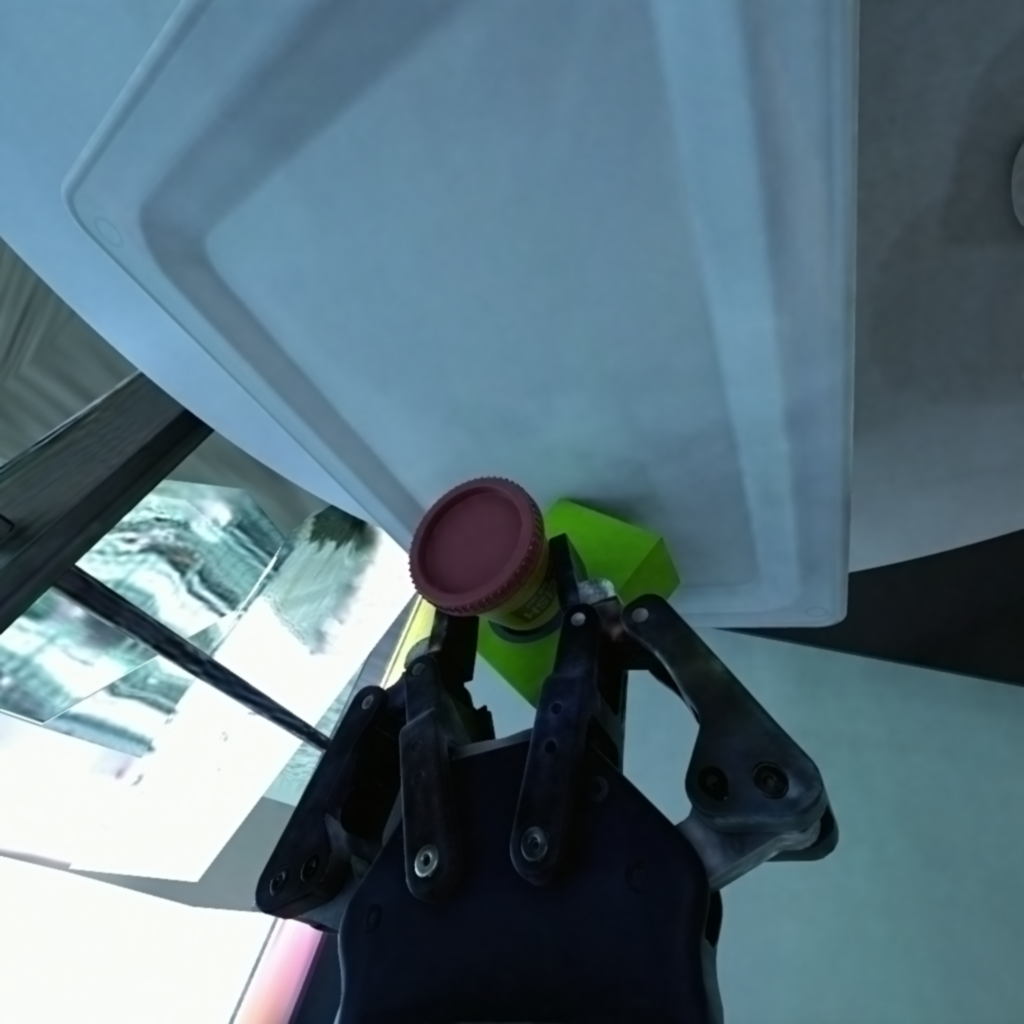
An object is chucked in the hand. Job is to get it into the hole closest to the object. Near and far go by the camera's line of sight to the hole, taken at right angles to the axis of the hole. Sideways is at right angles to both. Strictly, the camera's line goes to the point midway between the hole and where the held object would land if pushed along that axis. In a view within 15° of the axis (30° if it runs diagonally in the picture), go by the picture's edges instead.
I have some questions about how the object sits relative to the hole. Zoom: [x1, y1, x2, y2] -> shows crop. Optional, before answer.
[400, 440, 660, 700]
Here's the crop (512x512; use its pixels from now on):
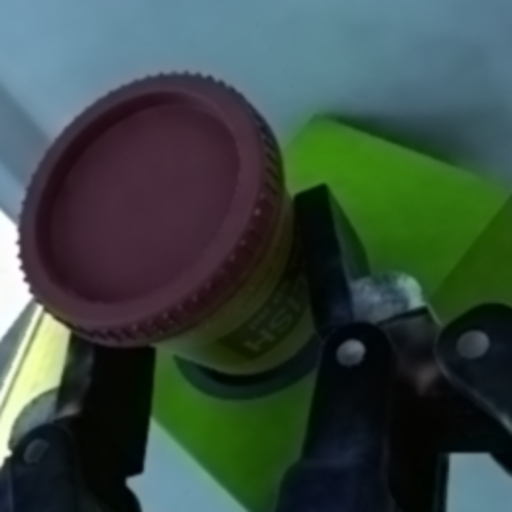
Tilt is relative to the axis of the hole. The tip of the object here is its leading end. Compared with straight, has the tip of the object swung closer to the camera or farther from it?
farther
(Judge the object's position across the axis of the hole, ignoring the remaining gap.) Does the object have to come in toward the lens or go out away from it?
out
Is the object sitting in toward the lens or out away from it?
in
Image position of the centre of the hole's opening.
(259, 305)
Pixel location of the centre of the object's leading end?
(251, 293)
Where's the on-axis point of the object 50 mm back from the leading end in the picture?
(135, 192)
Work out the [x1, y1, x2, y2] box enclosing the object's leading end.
[178, 218, 329, 376]
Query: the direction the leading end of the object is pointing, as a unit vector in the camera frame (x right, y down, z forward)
[0.44, 0.49, 0.75]
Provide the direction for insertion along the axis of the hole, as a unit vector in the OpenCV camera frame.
[0.46, 0.65, 0.60]
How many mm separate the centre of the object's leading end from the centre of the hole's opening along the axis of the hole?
16.8 mm
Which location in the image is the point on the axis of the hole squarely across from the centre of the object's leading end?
(228, 266)
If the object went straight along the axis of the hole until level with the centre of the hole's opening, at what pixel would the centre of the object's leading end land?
(283, 333)
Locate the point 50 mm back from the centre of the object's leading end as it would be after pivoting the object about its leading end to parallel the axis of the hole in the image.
(133, 147)
